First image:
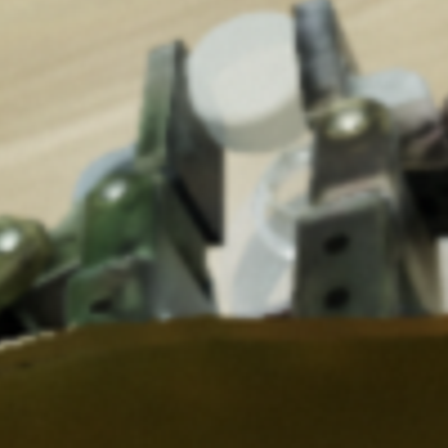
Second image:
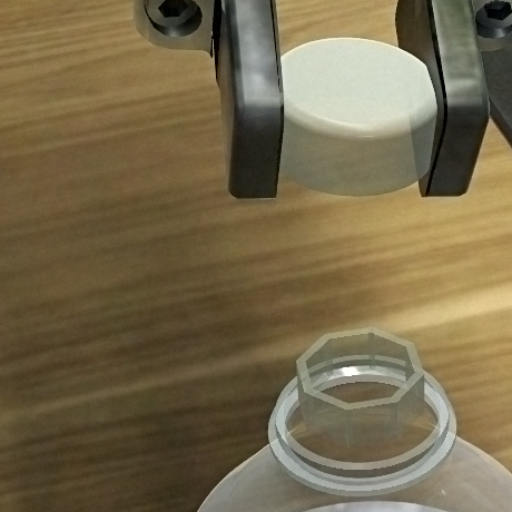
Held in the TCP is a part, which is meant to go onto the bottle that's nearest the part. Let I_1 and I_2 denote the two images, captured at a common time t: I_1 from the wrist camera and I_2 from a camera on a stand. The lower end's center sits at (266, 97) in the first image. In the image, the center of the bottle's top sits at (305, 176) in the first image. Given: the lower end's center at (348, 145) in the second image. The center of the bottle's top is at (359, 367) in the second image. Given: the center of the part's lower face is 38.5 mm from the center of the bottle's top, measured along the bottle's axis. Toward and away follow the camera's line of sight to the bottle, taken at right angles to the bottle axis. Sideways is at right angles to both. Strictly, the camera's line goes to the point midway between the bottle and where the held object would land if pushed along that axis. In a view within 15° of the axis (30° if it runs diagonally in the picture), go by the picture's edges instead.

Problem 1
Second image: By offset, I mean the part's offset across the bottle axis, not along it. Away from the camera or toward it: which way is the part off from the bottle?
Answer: away

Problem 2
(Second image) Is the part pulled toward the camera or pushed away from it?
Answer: pushed

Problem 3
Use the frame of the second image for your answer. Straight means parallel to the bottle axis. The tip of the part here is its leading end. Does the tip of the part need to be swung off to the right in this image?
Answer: Yes.

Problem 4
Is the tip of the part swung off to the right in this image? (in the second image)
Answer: No.

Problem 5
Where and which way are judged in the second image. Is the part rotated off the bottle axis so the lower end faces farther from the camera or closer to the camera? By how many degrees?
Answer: Farther, 2°

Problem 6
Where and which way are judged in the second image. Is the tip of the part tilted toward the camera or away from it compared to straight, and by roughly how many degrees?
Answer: Away from the camera, 2°

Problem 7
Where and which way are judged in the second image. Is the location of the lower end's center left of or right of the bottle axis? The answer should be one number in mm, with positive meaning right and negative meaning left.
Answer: -1

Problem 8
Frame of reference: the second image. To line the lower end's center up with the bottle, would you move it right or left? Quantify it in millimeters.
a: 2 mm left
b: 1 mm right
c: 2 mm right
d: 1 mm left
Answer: b
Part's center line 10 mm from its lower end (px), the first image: (247, 66)
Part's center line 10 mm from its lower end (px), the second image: (354, 88)
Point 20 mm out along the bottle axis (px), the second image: (356, 264)
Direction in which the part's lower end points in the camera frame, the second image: [-0.12, 0.81, 0.58]
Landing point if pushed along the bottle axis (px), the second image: (355, 348)
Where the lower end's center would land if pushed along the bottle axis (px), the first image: (310, 194)
